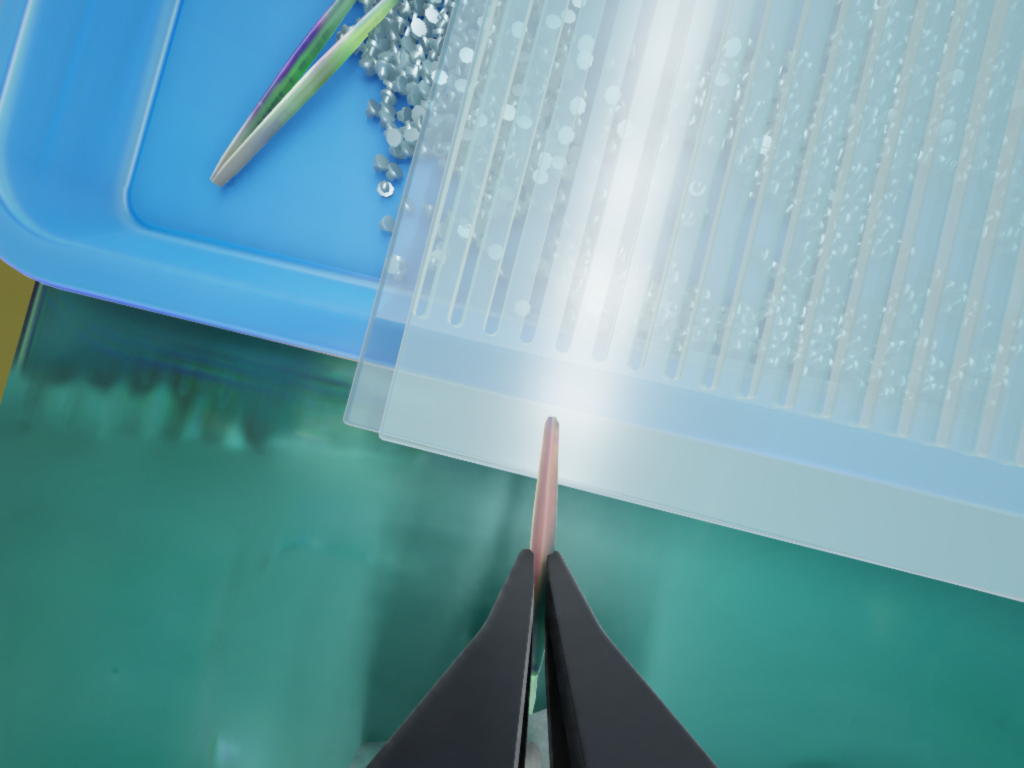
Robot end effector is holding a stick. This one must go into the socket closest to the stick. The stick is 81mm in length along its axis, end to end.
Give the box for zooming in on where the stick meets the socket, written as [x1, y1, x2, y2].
[420, 578, 610, 768]
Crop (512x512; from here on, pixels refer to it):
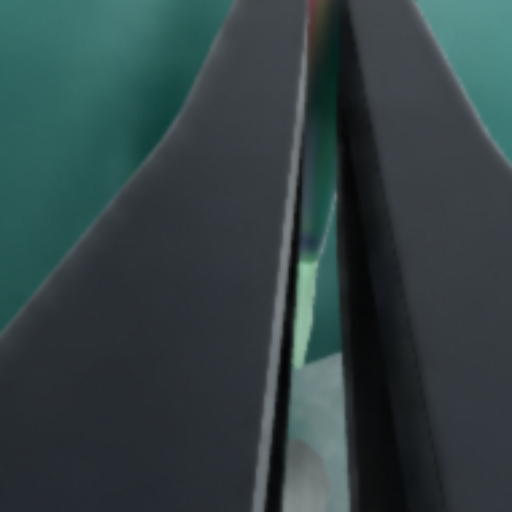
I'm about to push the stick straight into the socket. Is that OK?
No. Swing the stick's tail end 8 degrees toward the camera, pivoting on its leading end. Move the stick 3 mm toward the camera. Then slide it straight in.
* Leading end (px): [297, 364]
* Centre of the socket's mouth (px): [290, 482]
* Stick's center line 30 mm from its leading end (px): [317, 92]
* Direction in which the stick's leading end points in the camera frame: [-0.06, 0.99, 0.16]
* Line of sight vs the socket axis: 31 degrees
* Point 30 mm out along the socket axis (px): [309, 255]
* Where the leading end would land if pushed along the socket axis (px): [291, 446]
